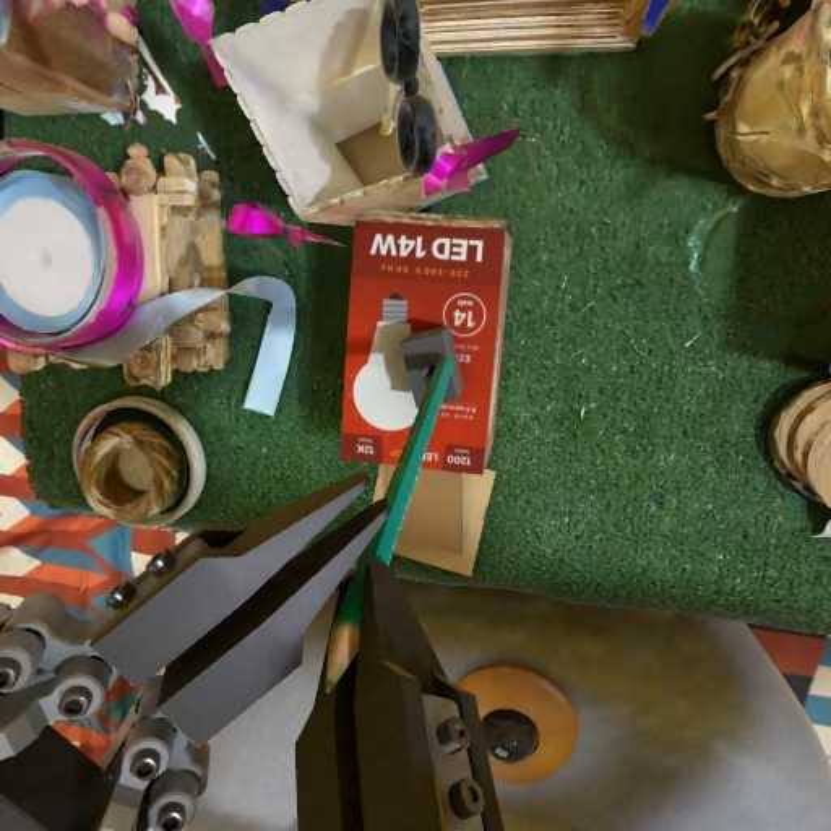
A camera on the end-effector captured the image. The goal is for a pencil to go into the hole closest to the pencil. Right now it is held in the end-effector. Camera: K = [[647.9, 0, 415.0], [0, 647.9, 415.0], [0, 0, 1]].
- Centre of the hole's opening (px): [432, 376]
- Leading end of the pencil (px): [445, 364]
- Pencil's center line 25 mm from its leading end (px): [437, 386]
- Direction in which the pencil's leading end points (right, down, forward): [0.17, -0.42, 0.89]
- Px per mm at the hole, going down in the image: 2.2
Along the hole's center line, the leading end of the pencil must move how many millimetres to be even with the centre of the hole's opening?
Unclear from nearly end-on: about 0 to 20 mm. A side view would settle it.
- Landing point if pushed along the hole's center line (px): [447, 361]
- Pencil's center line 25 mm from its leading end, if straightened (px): [436, 376]
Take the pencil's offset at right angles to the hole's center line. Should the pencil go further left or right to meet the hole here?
left
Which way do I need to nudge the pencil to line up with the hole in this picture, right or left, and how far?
Left, 6.7 mm
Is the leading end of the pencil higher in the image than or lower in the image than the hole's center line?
Higher
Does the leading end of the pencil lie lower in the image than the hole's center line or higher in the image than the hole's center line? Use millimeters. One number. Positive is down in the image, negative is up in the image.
-6.8
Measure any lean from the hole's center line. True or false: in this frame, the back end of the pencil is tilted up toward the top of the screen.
False
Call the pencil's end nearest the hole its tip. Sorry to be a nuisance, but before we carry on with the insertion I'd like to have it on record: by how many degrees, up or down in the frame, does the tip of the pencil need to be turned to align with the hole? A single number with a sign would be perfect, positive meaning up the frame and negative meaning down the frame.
-10.3°
